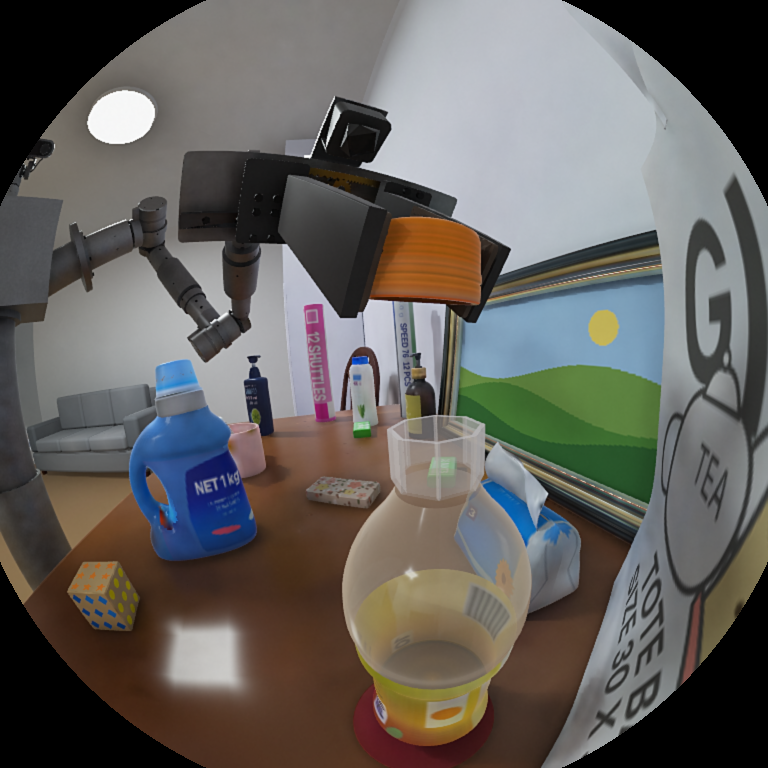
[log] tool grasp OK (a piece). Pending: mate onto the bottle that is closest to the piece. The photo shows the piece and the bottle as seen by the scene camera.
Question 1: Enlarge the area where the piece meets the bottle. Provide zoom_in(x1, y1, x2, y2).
zoom_in(270, 150, 600, 480)
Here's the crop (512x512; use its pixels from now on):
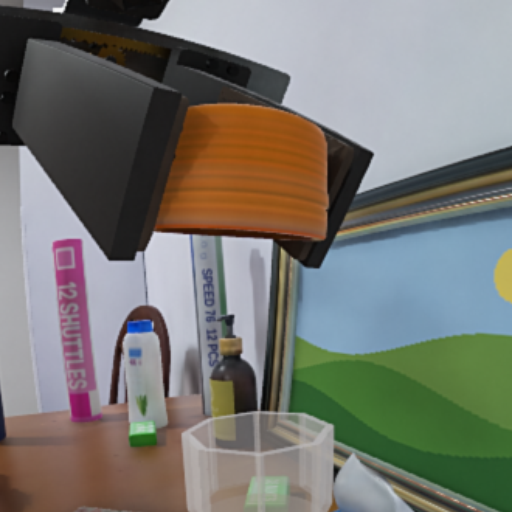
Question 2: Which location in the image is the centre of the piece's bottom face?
(232, 233)
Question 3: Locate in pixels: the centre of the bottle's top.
(257, 429)
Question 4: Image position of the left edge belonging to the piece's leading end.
(140, 230)
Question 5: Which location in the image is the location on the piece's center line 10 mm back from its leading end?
(234, 176)
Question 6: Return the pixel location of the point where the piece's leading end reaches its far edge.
(234, 237)
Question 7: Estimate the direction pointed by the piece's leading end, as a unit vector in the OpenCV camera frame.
[-0.04, 0.97, 0.25]
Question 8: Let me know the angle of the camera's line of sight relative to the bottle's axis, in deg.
73.4
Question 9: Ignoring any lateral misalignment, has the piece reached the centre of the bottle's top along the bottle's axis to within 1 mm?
no
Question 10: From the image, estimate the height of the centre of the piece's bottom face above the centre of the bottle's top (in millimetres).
33.8
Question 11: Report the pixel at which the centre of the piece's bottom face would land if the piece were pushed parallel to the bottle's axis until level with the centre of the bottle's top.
(245, 427)
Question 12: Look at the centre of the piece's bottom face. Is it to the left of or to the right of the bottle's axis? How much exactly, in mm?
2.2 mm left
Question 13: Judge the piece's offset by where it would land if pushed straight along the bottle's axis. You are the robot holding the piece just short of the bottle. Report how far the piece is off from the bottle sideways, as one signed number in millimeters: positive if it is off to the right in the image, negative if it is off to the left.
-2.2 mm
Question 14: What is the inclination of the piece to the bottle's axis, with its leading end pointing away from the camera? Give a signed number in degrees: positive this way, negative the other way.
5.7
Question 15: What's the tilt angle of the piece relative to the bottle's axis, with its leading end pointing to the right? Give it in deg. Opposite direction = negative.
-7.6
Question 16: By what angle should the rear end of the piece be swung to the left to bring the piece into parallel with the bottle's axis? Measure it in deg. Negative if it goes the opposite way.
7.6
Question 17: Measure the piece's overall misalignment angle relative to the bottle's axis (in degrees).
9.5
